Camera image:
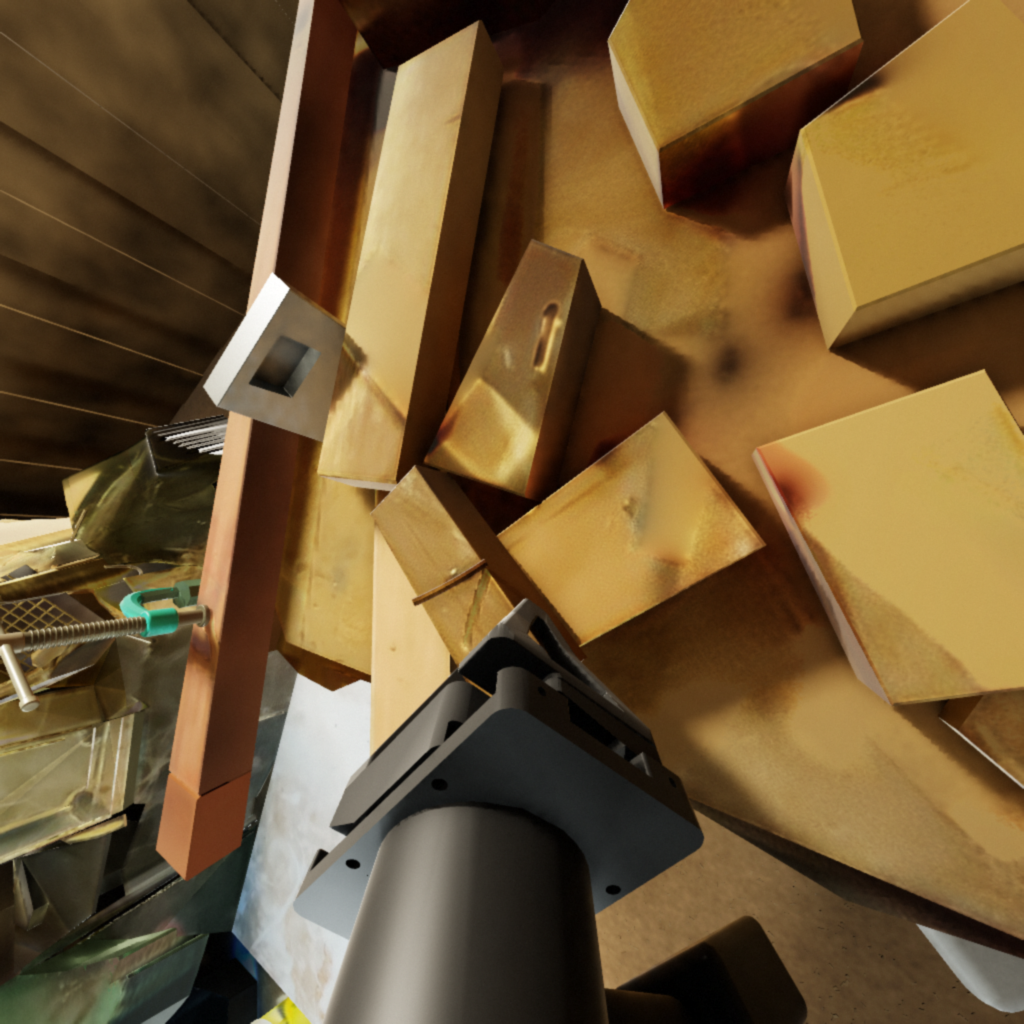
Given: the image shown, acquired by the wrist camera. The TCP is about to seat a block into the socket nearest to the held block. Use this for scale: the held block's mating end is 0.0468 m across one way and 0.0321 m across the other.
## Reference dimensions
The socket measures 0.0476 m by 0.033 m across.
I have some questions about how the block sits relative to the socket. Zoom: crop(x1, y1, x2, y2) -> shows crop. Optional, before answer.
crop(170, 270, 600, 700)
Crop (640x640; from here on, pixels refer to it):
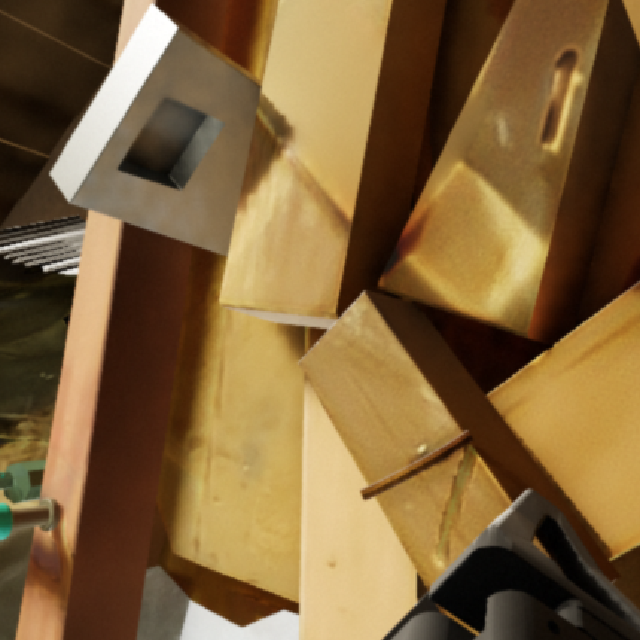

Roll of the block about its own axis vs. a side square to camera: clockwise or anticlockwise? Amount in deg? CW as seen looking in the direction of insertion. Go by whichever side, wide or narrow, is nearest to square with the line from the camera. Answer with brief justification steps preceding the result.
Across its leading end, its midline runs from [325, 367] to [393, 294]
Square to the camera, that would run from [310, 359] to [404, 305]
So it's rolled about 27° anticlockwise
Answer: 27° anticlockwise

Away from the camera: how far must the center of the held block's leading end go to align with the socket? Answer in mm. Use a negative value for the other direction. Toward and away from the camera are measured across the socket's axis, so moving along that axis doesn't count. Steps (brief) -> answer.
Leading end at [358, 331], socket at [173, 145]
Gap along the axis ≈ 152.2 mm
Pushed straight in, it lands at [196, 150]
Its miss has a component of 17.4 px further from the camera
Scale that way ≈ 1.88 px/mm
Offset = 17.4 / 1.88 = 9.3 mm
Answer: -9.3

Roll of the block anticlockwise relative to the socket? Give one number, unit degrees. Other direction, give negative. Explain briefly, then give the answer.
Across its leading end, its midline runs from [325, 367] to [393, 294]
Matched to the socket, that would run from [325, 367] to [393, 295]
So it's rolled about 0°
Answer: 0

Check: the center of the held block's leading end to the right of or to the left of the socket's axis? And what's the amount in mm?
7.0 mm right

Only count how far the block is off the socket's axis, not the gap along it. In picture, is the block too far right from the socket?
Yes

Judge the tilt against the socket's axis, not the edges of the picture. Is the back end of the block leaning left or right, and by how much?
Left, 8°

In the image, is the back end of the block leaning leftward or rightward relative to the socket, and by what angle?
Leftward, 8°

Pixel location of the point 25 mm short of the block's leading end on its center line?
[385, 374]

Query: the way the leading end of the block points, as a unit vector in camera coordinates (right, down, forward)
[-0.55, -0.72, 0.42]

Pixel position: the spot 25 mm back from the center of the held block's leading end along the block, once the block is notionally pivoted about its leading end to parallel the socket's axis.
[393, 370]
